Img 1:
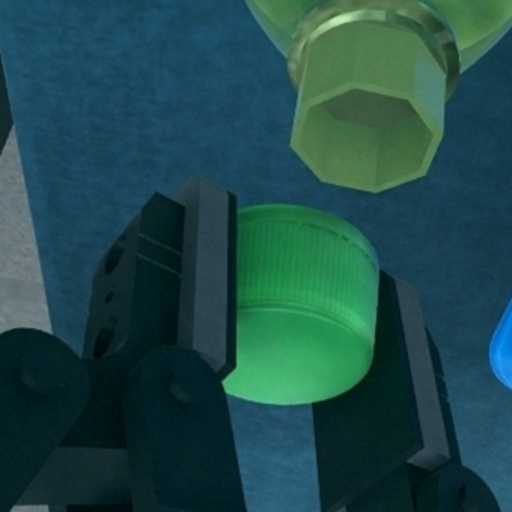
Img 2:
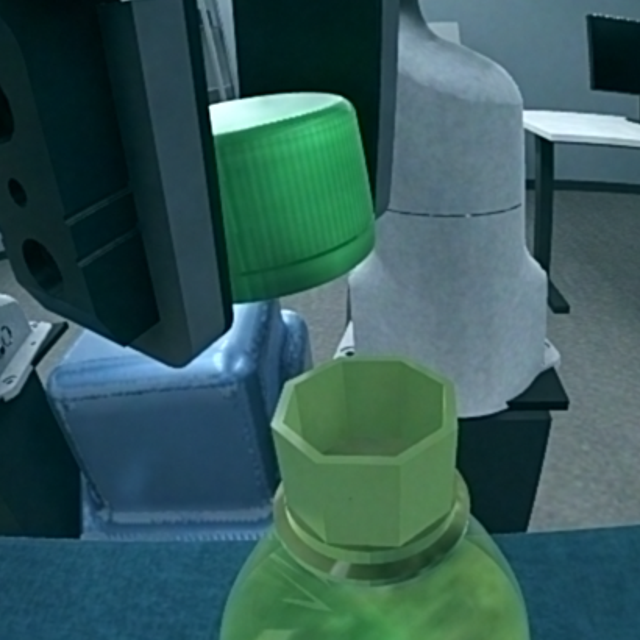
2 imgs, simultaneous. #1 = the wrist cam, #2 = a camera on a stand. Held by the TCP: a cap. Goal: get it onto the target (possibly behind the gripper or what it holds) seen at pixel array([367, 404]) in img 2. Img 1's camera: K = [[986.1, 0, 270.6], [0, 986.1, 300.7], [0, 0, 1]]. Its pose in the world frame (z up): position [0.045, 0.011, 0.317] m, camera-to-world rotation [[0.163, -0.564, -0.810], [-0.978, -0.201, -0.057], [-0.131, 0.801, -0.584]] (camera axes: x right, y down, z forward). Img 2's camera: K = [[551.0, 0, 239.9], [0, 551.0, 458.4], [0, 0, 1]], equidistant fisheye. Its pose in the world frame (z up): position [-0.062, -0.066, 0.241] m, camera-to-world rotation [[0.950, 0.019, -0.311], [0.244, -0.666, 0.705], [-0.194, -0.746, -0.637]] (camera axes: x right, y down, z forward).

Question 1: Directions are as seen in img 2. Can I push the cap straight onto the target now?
Not yet. Tilt the cap's back end 3 deg farther from the camera, pivoting on its leading end. Shift the cap 11.2 mm right and 11.6 mm closer to the camera. Then slide it straight on.
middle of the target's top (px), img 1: [366, 139]
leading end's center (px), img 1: [284, 265]
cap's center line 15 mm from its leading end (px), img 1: [278, 341]
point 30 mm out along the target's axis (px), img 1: [351, 284]
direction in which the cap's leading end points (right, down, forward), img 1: [0.07, -0.81, 0.58]
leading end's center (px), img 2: [258, 249]
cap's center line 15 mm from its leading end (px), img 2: [234, 140]
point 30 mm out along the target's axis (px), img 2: [344, 171]
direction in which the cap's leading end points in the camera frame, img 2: [0.20, 0.70, 0.68]
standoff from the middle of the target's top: 18.7 mm
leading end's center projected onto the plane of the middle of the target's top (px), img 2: [280, 368]
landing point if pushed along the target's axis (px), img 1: [297, 181]
